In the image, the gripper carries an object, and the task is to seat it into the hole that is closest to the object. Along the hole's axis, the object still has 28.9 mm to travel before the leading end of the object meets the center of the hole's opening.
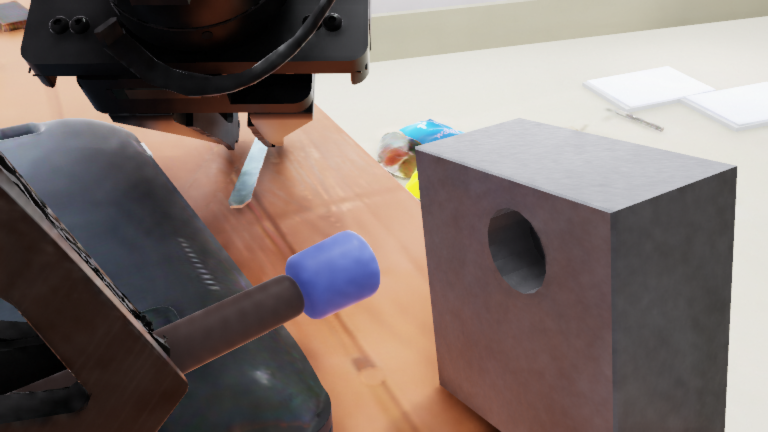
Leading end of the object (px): [367, 258]
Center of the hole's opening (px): [515, 251]
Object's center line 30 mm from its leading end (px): [216, 330]
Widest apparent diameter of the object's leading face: 68 px
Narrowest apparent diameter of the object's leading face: 24 px
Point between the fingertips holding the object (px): [138, 373]
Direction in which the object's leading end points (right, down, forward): [0.84, -0.38, 0.39]
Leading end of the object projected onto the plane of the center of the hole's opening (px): [492, 215]
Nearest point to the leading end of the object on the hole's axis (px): [389, 298]

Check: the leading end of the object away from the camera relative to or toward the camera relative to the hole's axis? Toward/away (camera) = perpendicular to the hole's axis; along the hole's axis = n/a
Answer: Away

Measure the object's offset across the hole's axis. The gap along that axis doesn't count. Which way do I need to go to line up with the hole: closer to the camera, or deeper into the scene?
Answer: Closer to the camera.

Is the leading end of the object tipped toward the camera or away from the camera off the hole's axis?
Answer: Toward

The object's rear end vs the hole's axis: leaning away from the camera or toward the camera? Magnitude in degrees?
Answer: Away, 4 degrees
